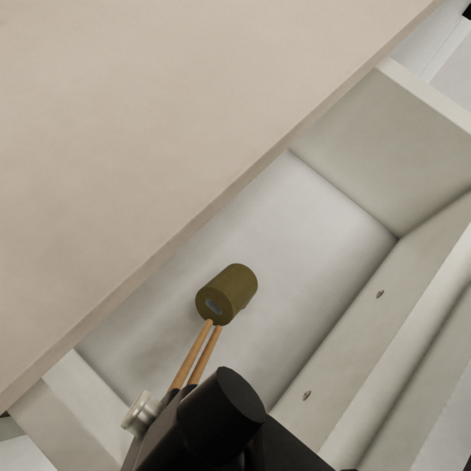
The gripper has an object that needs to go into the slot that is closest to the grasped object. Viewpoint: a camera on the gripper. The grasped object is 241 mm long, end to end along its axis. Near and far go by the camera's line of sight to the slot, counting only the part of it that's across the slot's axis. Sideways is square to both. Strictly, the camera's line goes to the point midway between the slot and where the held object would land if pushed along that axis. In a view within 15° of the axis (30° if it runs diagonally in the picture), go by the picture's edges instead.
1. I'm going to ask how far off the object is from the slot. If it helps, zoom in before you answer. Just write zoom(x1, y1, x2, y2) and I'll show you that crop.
zoom(150, 260, 260, 370)
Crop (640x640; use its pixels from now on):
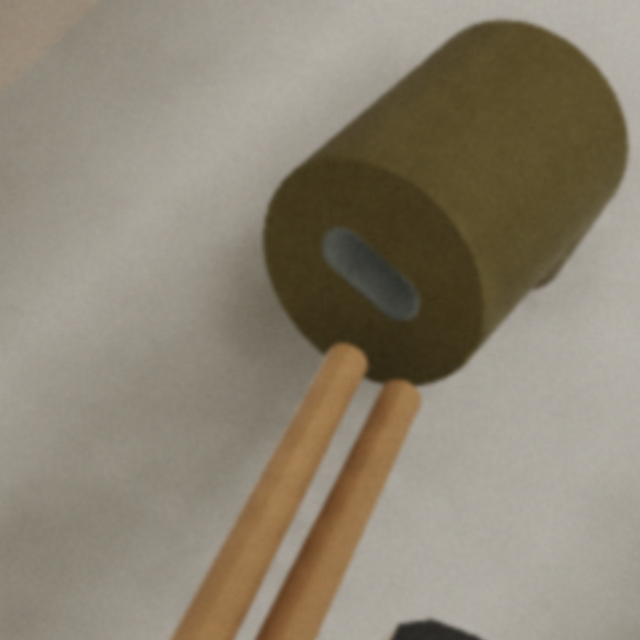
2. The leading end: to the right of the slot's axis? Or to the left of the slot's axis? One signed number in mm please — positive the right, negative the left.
9
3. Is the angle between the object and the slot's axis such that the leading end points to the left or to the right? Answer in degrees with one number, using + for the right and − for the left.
-12
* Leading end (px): (377, 372)
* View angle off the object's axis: 44 degrees
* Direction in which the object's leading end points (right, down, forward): [0.27, -0.43, 0.86]
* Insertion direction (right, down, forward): [0.45, -0.32, 0.83]
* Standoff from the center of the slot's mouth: 13 mm
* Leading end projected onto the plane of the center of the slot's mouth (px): (431, 315)
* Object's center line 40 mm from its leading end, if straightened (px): (174, 587)
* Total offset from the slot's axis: 9 mm
